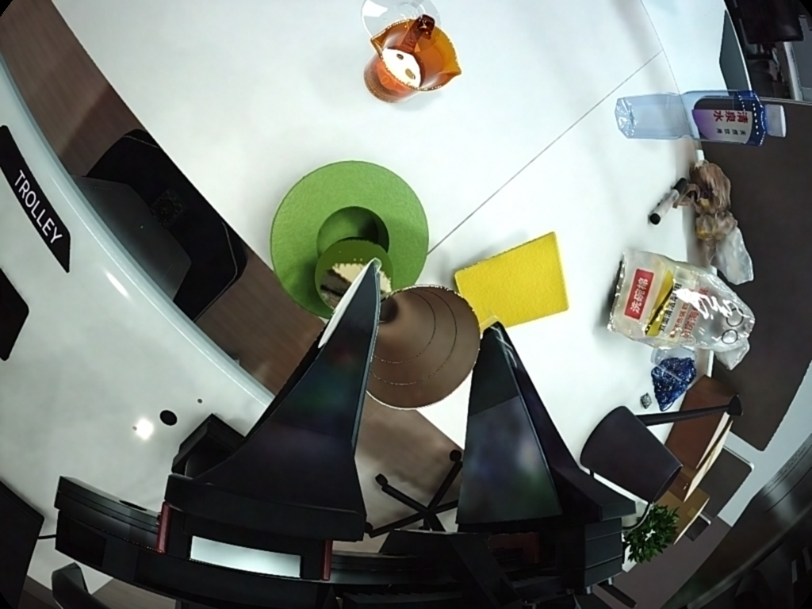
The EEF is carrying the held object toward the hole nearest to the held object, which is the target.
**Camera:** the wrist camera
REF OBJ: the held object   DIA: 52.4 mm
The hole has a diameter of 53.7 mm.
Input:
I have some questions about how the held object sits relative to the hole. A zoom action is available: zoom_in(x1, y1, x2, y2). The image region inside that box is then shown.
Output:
zoom_in(220, 160, 510, 450)
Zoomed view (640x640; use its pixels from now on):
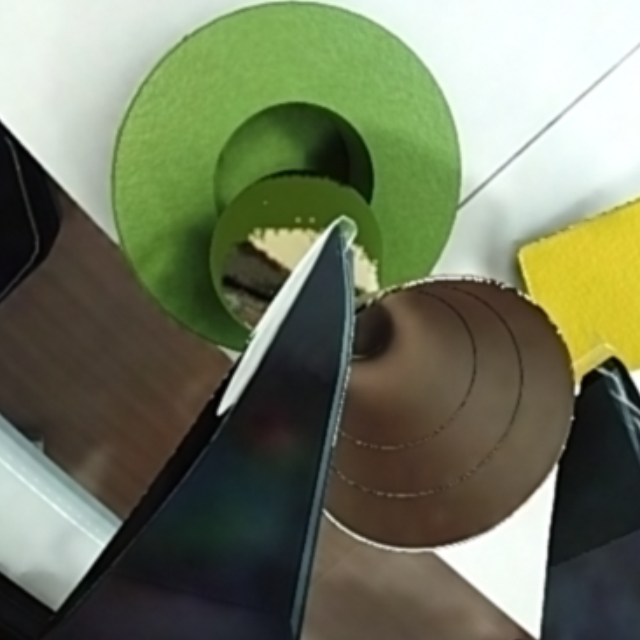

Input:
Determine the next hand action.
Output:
Swing the held object's tail end 3° right and 3° down in the image, pivoting on its leading end. Move the held object 5.7 mm right and 17.6 mm up in the image. Then push it straight in.
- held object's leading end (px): (297, 257)
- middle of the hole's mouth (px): (295, 184)
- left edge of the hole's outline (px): (213, 191)
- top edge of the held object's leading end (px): (293, 169)
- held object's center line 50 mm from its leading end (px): (333, 298)
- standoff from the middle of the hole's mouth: 25.2 mm
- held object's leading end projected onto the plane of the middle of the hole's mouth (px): (280, 239)
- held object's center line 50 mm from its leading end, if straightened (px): (346, 307)
